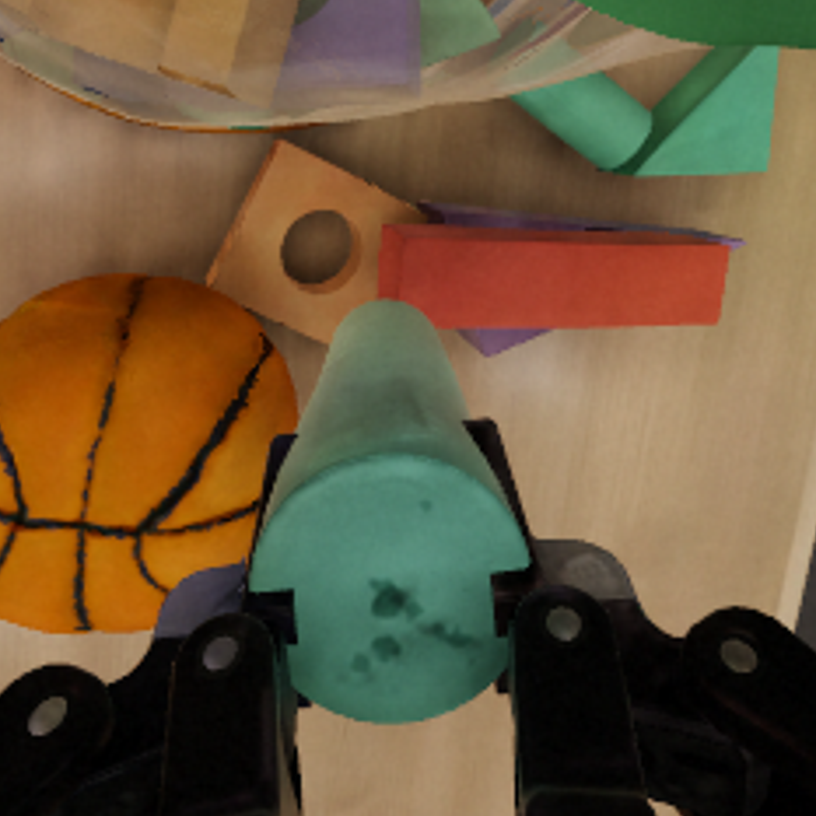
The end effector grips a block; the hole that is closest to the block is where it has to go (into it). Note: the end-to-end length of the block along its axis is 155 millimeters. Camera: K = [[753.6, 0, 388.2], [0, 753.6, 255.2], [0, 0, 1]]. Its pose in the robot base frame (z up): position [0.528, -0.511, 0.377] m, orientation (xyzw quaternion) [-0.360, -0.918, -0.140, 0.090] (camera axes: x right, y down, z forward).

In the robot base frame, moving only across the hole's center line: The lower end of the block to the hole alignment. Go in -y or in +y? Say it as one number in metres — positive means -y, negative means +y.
0.0149
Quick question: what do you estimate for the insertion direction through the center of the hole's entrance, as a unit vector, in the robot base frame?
[0.00, 0.00, -1.00]
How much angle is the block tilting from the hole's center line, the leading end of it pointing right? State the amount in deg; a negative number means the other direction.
15
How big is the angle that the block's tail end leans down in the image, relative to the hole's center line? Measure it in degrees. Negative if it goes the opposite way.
-7
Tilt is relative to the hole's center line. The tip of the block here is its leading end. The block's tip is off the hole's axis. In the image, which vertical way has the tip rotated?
Down
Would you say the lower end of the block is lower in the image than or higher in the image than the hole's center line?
lower
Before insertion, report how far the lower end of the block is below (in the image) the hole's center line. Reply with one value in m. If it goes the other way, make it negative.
0.0167
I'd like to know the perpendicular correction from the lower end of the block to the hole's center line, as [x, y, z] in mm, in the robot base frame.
[-8.3, -14.9, 0.0]
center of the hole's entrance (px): (322, 252)
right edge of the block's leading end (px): (441, 351)
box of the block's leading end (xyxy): [331, 298, 441, 407]
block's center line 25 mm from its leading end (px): (386, 369)
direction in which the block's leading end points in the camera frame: [0.00, -0.07, 1.00]
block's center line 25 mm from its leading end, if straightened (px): (407, 379)
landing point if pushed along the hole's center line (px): (331, 288)
